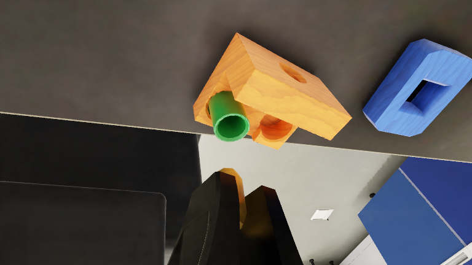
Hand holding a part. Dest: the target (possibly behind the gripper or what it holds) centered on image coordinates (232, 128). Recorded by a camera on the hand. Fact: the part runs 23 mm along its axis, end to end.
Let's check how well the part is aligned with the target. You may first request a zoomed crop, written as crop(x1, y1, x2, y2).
crop(160, 100, 270, 210)
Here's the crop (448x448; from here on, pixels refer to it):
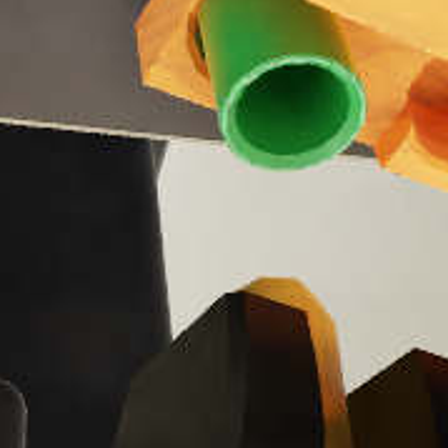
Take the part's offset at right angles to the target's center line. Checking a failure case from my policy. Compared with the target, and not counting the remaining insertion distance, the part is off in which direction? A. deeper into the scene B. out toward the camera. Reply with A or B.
B
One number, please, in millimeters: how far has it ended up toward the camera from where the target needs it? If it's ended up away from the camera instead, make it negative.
+2.9 mm
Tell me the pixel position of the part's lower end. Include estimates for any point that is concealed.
(271, 303)
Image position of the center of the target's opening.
(294, 116)
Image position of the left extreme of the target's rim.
(232, 132)
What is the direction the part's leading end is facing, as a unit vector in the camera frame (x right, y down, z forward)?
[-0.09, -0.66, 0.74]
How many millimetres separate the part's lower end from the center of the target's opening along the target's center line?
30.2 mm
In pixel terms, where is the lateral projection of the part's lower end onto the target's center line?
(348, 303)
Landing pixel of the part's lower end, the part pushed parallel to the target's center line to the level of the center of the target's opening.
(230, 113)
